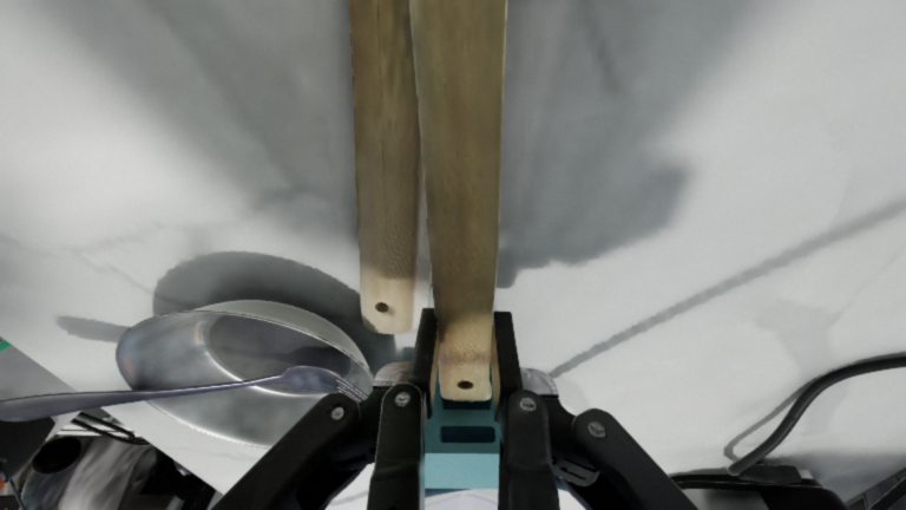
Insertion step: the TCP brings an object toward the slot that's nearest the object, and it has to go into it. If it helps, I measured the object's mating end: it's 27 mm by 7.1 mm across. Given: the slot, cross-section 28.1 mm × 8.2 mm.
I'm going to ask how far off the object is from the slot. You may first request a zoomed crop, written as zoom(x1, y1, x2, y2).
zoom(370, 250, 570, 450)
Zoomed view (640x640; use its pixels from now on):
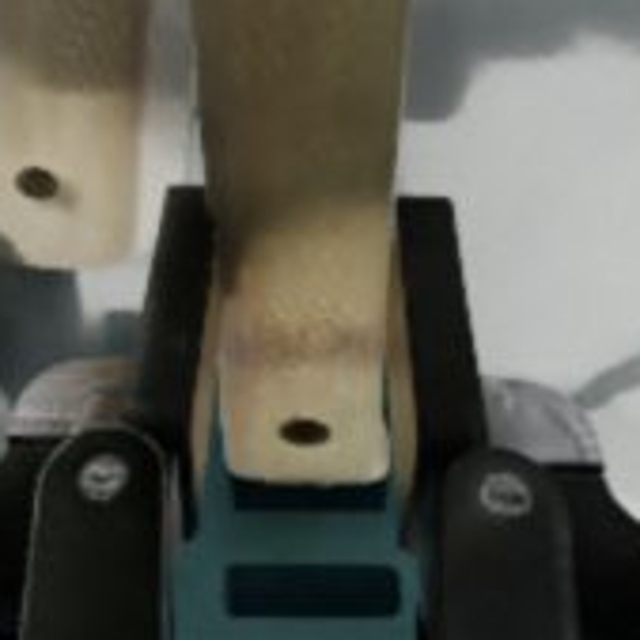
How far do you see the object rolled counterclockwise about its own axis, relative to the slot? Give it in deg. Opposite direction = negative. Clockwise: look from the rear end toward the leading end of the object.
-2
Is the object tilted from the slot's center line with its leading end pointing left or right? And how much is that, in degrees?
0°
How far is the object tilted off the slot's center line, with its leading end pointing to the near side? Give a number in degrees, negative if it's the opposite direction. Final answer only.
-4
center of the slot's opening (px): (309, 488)
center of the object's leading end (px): (308, 469)
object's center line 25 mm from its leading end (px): (307, 392)
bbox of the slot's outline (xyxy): [226, 465, 392, 512]
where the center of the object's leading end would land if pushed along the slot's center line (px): (308, 478)
